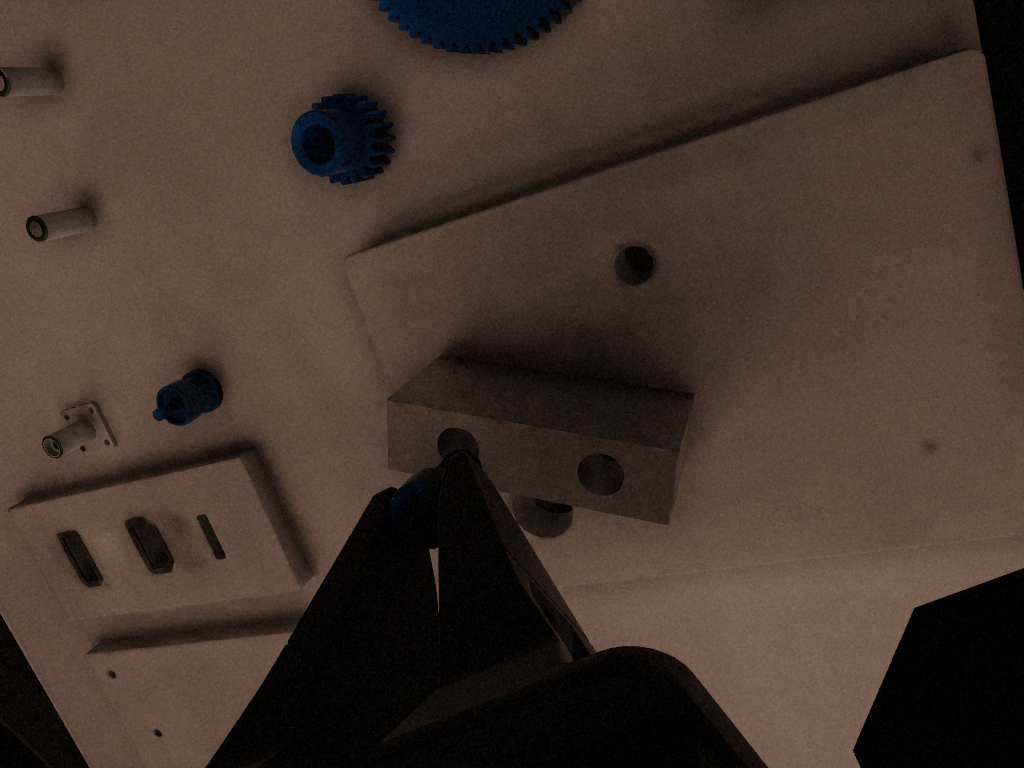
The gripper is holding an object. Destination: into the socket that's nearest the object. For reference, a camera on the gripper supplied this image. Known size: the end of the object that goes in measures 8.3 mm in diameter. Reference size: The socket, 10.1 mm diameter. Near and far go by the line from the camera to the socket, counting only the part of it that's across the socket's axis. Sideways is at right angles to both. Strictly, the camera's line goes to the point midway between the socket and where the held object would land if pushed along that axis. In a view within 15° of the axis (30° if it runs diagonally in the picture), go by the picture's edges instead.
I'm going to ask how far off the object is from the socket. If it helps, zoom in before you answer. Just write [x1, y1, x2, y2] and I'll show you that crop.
[360, 370, 590, 600]
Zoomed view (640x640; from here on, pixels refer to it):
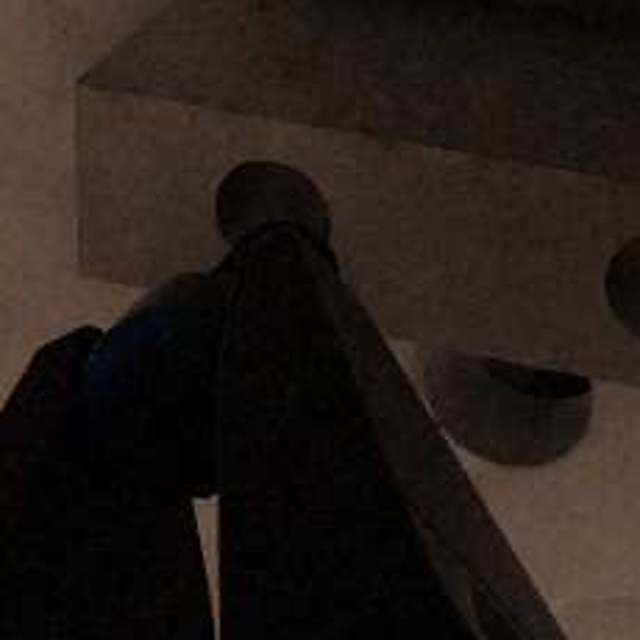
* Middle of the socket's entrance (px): [272, 217]
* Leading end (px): [286, 271]
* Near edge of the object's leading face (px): [320, 231]
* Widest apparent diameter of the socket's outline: 125 px
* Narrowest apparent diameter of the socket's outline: 103 px
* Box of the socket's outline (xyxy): [215, 159, 331, 273]
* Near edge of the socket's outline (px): [306, 176]
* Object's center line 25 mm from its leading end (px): [189, 386]
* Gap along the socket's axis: 12.3 mm
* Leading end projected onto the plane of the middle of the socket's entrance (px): [341, 203]
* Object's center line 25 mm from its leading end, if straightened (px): [148, 442]

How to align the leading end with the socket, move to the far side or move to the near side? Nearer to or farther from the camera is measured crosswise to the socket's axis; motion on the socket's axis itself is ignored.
Far side

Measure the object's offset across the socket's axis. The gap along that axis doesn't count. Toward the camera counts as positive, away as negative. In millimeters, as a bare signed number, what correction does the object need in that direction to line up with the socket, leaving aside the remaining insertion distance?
-5.3

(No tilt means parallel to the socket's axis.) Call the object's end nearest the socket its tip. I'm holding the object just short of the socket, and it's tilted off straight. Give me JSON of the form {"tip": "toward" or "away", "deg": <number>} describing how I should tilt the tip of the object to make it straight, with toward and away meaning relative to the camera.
{"tip": "toward", "deg": 12.0}

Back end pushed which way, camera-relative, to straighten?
Away from the camera.
